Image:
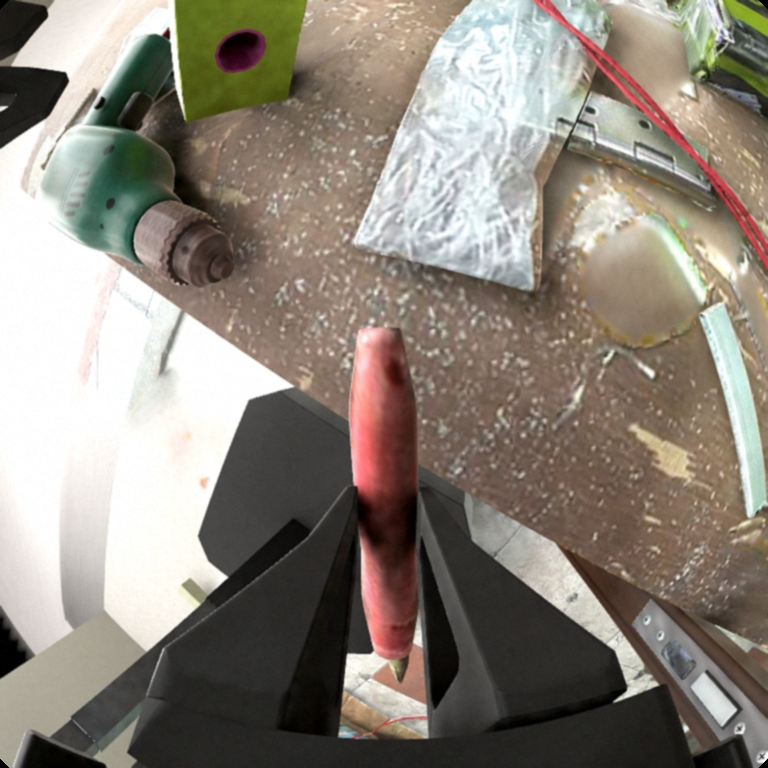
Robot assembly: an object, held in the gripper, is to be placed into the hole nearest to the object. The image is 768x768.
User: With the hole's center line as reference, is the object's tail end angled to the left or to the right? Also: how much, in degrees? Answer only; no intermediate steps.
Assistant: 24° left
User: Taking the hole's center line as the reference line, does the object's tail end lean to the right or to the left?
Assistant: left
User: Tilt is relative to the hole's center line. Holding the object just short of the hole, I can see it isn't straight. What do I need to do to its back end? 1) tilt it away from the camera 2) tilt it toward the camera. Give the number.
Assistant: 2
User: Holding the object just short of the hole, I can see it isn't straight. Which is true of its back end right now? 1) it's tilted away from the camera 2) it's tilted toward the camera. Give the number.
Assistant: 1
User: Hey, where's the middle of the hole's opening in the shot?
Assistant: [240, 51]
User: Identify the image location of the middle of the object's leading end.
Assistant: [379, 329]
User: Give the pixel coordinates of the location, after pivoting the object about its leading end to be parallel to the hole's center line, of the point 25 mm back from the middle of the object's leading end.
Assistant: [416, 407]
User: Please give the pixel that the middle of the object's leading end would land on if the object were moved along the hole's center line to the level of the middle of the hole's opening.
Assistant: [240, 52]
